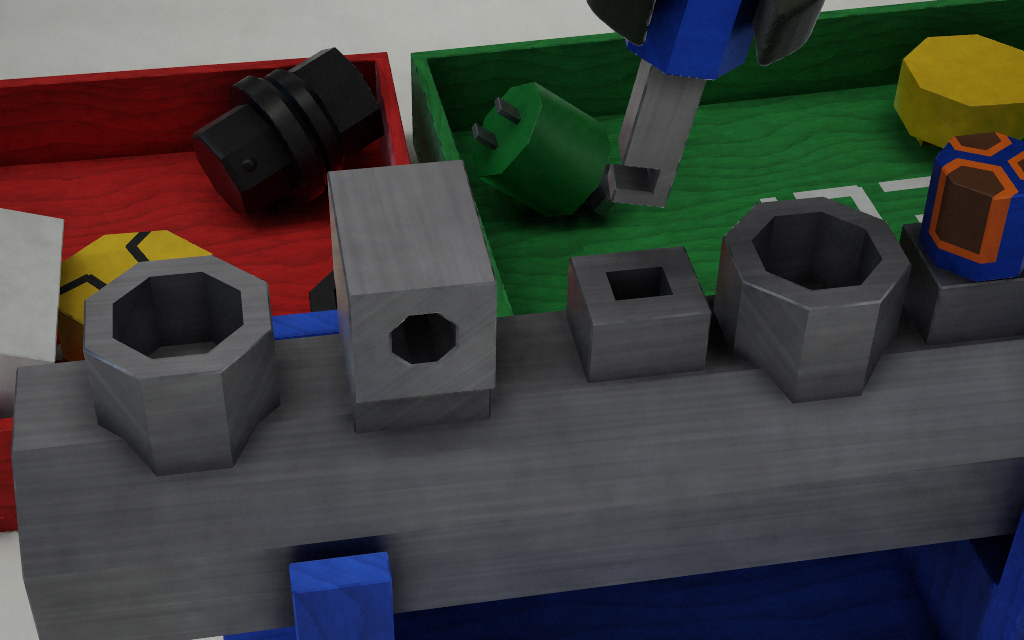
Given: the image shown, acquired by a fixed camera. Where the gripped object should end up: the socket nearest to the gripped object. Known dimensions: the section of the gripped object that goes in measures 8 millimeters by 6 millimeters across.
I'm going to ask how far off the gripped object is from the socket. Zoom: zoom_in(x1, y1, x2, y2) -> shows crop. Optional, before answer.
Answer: zoom_in(470, 0, 890, 420)
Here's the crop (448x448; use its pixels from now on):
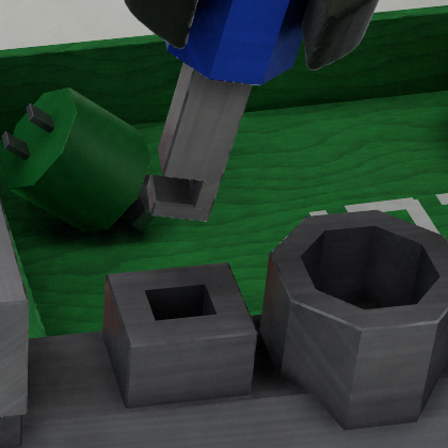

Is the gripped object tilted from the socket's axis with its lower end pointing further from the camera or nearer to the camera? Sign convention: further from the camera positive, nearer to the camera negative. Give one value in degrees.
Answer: +3

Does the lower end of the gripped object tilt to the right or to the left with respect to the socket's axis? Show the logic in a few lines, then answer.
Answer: Lower end at [176, 205]
30 mm back along its center line: [233, 21]
If it were straight, that would be at [193, 8]
The difference has a component of 41.7 px to the right
At about 8.13 px/mm, that's 41.7 / 8.13 = 5.1 mm
Its back end leans asin(5.1 / 30) = 10° that way, so its lower end points to the left
So: left

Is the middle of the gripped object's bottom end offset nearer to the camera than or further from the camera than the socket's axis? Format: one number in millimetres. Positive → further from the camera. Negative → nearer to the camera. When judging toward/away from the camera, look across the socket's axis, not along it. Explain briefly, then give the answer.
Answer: Lower end at [176, 205], socket at [180, 302]
Gap along the axis ≈ 14.3 mm
Pushed straight in, it lands at [169, 287]
Its miss has a component of 13.4 px further from the camera
Scale that way ≈ 4.5 px/mm
Offset = 13.4 / 4.5 = 3.0 mm
So: +3.0

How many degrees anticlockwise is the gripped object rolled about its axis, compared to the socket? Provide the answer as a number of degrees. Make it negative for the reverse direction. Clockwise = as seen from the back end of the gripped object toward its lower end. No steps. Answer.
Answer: -7
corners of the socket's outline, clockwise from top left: [144, 290], [205, 284], [217, 314], [155, 321]
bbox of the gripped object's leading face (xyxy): [145, 187, 208, 223]
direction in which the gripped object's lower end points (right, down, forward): [-0.18, 0.70, 0.69]
